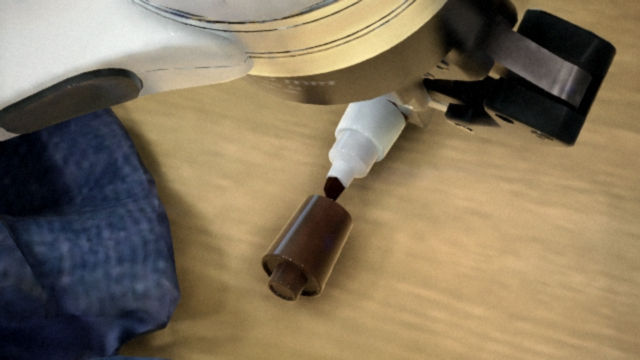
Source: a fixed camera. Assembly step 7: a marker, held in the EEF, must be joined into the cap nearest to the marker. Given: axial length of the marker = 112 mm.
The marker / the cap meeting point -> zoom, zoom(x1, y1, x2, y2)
zoom(270, 120, 410, 260)
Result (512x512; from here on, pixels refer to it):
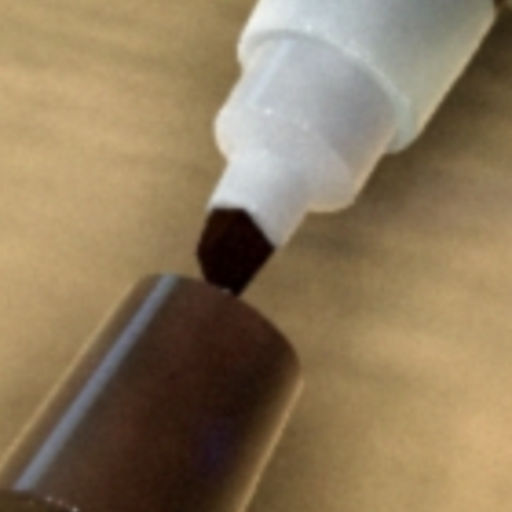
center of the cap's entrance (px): [215, 335]
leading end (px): [208, 296]
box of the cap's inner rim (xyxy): [135, 277, 297, 393]
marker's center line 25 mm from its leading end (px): [355, 52]
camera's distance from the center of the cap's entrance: 61.5 cm
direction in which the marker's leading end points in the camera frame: [-0.46, 0.76, -0.46]
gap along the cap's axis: 2.8 mm
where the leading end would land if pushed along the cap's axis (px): [192, 325]
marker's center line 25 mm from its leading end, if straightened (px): [354, 51]
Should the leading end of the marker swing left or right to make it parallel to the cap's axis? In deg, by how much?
0 deg
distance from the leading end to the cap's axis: 2.0 mm
